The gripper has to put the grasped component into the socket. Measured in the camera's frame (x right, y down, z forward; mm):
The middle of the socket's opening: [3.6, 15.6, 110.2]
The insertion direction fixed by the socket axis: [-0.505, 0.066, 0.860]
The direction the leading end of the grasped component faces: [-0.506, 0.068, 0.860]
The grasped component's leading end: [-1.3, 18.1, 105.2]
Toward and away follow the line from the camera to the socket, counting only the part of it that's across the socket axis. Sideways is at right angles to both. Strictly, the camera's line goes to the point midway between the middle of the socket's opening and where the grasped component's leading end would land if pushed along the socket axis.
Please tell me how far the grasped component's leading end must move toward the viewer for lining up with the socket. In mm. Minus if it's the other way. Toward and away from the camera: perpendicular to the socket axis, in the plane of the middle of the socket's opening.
-6
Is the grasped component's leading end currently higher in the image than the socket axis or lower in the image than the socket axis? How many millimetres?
4 mm lower
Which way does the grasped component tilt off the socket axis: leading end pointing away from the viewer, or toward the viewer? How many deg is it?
0 deg
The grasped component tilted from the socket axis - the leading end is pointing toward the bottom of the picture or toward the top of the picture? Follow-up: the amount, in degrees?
0 deg
